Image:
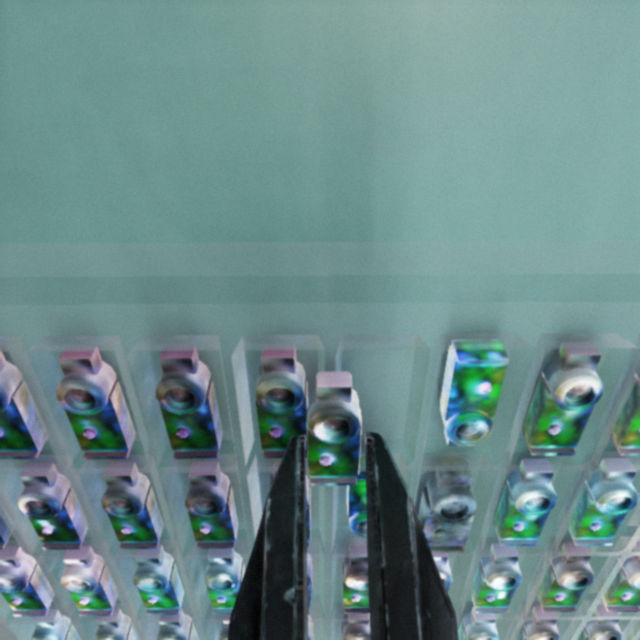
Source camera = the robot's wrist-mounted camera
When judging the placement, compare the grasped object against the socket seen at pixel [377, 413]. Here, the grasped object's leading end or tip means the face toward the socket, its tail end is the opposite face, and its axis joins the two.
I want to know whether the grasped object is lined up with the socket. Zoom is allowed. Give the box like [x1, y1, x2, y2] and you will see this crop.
[180, 260, 470, 550]
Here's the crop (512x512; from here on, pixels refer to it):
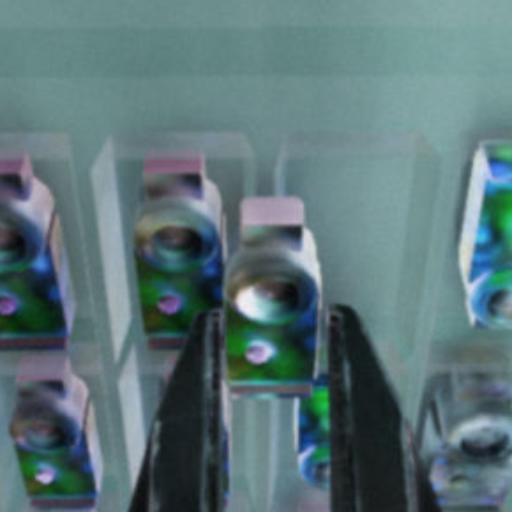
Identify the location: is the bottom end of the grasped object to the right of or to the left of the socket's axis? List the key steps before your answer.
Leading end at [270, 279], socket at [349, 270]
Gap along the axis ≈ 1.6 mm
Pushed straight in, it lands at [270, 271]
Its miss has a component of 78.7 px to the left
Scale that way ≈ 7.09 px/mm
Offset = 78.7 / 7.09 = 11.1 mm
Answer: Left
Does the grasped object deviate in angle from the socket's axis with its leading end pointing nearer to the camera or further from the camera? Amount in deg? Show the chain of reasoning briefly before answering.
If it were straight, the grasped object would be seen about 46° from end-on
It's seen about 49° from end-on
Its tail end leans 49 - 46 = 3° further from the camera, so its leading end points nearer to the camera
Answer: 3 degrees nearer
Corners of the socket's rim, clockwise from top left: [275, 158], [443, 157], [411, 363], [271, 364]
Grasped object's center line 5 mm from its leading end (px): [271, 307]
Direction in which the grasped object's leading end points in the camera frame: [-0.01, -0.62, 0.79]
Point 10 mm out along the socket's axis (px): [356, 325]
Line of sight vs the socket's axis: 46 degrees
